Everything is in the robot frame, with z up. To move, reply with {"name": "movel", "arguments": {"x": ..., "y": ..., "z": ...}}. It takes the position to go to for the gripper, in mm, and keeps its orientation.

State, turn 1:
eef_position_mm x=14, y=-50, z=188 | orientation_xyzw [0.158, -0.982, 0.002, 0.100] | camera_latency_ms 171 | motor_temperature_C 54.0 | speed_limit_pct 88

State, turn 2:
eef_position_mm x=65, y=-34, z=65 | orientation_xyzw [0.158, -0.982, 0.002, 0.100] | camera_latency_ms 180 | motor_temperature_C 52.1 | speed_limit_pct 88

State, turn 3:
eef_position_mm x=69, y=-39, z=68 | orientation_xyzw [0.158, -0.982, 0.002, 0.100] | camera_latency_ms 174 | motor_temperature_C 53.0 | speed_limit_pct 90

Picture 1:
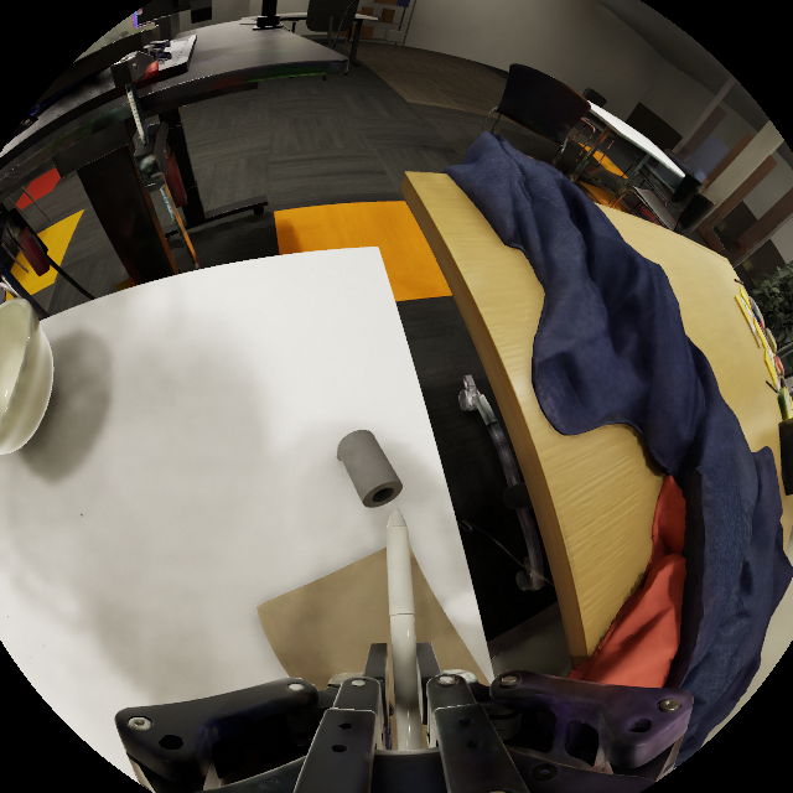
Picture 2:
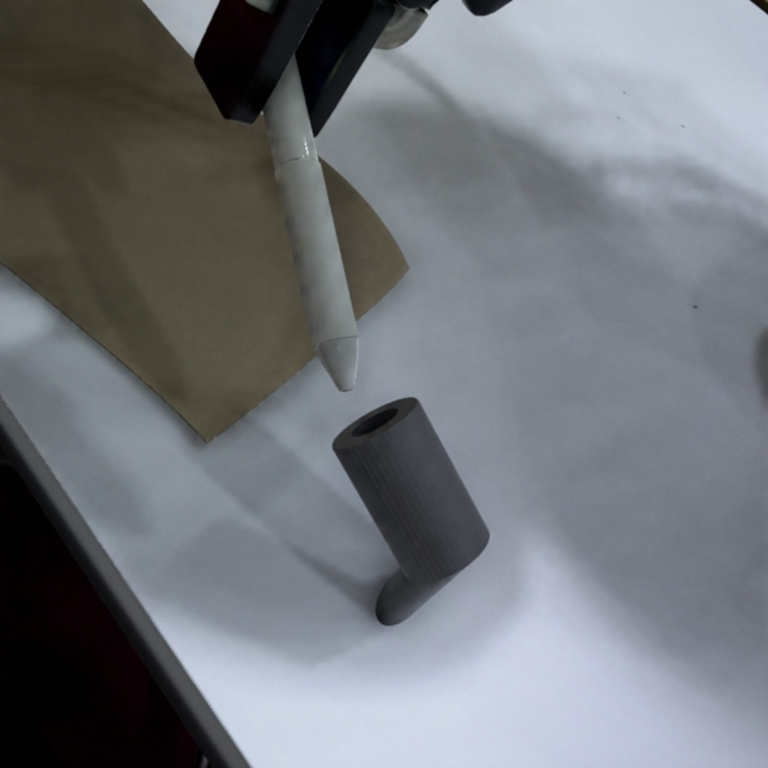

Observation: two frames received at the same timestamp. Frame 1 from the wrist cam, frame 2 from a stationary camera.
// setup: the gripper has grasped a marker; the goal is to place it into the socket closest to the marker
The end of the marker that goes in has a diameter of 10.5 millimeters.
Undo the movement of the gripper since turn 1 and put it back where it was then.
{"name": "movel", "arguments": {"x": 14, "y": -50, "z": 188}}
